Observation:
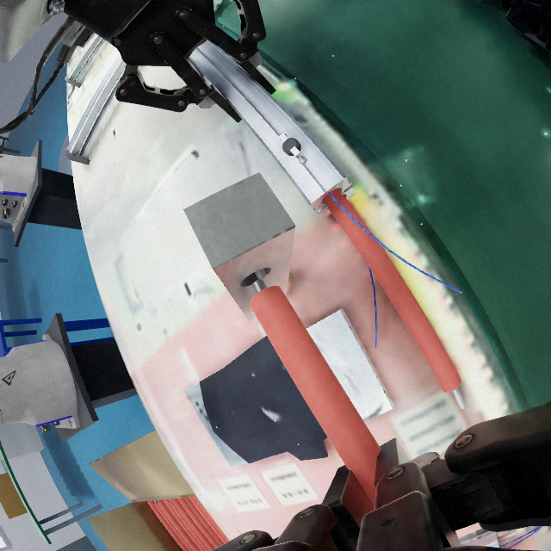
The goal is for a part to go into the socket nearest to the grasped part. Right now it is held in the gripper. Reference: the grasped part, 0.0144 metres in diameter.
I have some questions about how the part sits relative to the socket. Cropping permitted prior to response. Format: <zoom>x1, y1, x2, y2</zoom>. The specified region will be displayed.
<zoom>180, 230, 340, 390</zoom>
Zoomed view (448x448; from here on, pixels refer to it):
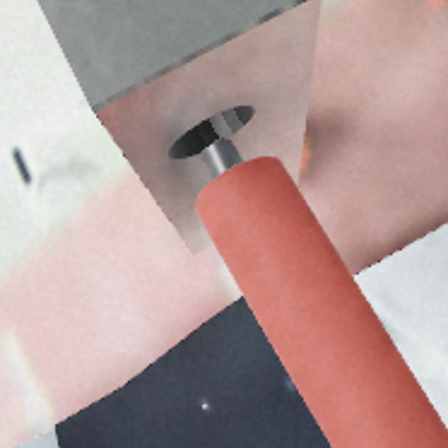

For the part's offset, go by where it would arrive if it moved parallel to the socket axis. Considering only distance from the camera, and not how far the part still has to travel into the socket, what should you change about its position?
Move it farther from the camera

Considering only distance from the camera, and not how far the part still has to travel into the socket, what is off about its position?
It is too close to the camera

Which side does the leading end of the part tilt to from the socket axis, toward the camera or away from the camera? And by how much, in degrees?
7 degrees away

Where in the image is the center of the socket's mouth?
(212, 132)

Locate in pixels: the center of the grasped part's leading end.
(214, 146)

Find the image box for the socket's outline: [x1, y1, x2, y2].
[168, 105, 254, 158]

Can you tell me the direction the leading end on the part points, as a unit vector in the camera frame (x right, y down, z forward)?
[-0.49, -0.79, 0.37]

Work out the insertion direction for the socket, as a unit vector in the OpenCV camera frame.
[-0.49, -0.83, 0.26]

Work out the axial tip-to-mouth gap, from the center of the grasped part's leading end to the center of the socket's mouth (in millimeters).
3

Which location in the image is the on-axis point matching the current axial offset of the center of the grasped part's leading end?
(222, 151)

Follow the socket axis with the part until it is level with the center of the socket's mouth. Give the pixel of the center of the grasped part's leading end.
(204, 127)

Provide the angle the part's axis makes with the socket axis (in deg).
7
